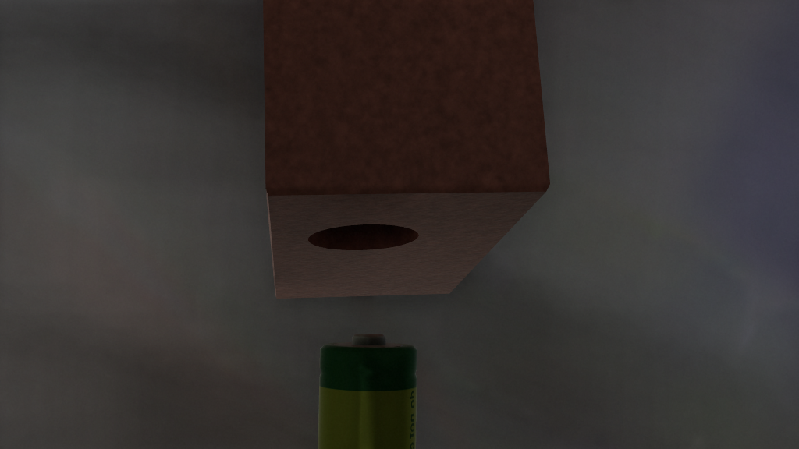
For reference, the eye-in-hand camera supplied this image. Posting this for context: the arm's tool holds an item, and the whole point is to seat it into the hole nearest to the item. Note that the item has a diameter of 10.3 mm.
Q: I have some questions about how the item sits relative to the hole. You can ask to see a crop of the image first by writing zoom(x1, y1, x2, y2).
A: zoom(210, 139, 520, 449)
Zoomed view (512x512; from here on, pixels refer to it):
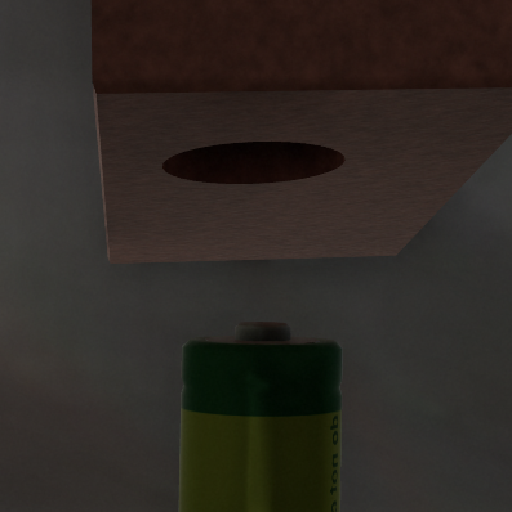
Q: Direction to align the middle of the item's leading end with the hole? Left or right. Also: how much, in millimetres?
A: Left, 0.2 mm
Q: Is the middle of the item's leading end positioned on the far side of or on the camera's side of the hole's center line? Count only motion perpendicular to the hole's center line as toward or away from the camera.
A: Far side
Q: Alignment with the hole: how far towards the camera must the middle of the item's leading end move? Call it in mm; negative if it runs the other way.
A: 4.8
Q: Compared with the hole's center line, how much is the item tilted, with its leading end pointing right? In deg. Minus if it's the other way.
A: 3.3
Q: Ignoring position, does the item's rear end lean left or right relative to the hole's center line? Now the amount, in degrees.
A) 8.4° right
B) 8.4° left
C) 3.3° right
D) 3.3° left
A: D
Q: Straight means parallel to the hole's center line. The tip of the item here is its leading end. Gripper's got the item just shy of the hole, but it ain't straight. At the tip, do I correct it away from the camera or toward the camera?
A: Away
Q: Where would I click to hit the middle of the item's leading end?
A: (262, 323)
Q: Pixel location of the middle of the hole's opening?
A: (254, 163)
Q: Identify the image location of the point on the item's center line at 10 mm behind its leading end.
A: (260, 480)
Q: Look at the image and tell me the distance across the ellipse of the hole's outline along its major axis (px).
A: 183 px
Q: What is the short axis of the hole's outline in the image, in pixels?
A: 42 px
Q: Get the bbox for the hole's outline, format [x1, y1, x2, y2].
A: [162, 141, 345, 183]
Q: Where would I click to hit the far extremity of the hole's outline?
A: (254, 183)
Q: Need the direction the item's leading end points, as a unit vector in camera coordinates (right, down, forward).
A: [0.02, -1.00, 0.06]
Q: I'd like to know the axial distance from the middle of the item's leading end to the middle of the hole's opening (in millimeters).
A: 9.4 mm
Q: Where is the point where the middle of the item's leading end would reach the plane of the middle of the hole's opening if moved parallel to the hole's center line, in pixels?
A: (257, 180)
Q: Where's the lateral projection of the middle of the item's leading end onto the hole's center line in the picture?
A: (260, 313)
